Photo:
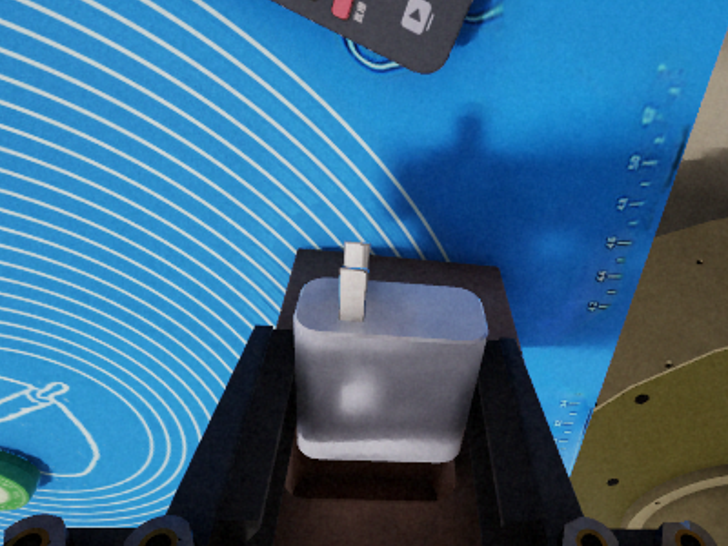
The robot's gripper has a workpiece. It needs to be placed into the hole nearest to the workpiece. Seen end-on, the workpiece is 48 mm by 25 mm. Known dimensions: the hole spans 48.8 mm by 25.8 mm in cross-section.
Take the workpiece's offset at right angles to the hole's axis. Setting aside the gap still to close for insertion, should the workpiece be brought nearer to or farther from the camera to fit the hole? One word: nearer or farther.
nearer

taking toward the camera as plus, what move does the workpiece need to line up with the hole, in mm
+10.0 mm

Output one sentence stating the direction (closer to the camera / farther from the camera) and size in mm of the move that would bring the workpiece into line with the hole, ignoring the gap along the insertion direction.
Move it 10.0 mm closer to the camera.

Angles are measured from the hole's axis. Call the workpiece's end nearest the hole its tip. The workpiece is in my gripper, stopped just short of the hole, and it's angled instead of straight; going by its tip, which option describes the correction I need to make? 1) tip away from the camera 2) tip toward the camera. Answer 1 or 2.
1

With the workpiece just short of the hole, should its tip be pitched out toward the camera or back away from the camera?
Back away from the camera

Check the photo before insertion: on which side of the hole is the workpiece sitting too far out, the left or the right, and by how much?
The right, 1.4 mm

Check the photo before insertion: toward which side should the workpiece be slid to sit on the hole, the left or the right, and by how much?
The left, 1.4 mm
